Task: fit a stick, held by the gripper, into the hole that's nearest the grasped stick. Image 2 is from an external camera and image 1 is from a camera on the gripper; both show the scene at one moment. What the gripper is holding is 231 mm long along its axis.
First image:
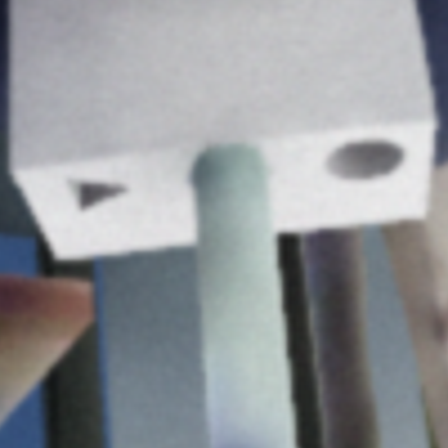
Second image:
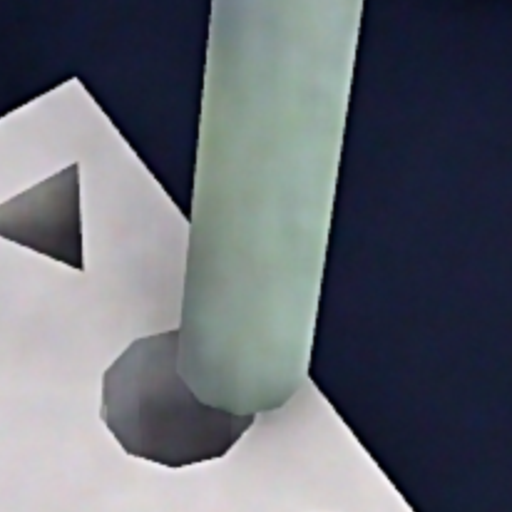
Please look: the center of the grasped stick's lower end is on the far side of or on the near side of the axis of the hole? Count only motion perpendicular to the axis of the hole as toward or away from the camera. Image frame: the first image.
Near side
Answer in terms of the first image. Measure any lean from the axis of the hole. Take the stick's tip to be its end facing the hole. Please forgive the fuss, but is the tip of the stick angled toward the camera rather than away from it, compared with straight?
No
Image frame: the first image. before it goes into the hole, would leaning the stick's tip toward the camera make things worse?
no
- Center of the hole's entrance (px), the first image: (228, 175)
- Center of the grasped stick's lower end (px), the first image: (229, 164)
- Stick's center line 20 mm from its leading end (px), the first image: (238, 265)
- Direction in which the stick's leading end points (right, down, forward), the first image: [-0.09, -0.92, 0.37]
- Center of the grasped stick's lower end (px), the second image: (242, 358)
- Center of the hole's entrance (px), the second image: (178, 397)
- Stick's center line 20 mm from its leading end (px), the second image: (257, 238)
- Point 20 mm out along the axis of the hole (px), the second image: (173, 289)
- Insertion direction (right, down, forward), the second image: [-0.03, 0.51, 0.86]
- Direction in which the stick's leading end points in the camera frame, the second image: [-0.10, 0.56, 0.82]
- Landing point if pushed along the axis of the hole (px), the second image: (242, 367)
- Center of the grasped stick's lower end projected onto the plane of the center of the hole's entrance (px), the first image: (228, 156)
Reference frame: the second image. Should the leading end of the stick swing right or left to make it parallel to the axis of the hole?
Right
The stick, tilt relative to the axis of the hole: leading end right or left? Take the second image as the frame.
Left
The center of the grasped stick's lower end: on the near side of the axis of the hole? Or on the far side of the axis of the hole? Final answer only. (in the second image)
Far side
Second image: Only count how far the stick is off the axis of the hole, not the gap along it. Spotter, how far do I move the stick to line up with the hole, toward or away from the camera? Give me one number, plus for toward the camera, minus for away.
+3.1 mm
